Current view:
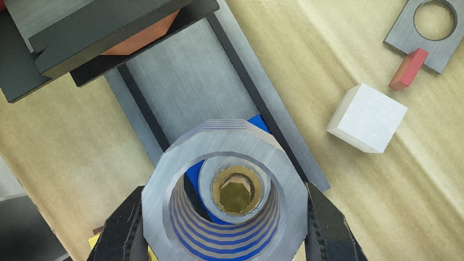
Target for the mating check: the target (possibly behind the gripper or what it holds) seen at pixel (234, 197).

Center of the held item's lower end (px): (227, 181)
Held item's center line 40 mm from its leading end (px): (225, 209)
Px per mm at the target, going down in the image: 2.7
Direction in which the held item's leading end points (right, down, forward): [0.00, -0.09, 1.00]
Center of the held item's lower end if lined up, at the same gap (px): (234, 199)
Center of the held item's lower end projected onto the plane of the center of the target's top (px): (227, 180)
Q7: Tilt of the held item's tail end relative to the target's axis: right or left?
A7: Right
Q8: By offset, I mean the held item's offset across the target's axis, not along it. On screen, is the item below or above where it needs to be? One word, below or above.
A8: above
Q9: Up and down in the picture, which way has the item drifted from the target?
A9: Up
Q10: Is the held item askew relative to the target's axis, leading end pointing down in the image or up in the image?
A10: Up
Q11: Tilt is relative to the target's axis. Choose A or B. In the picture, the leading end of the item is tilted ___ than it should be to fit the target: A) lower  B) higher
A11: B
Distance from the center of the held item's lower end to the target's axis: 7.0 mm
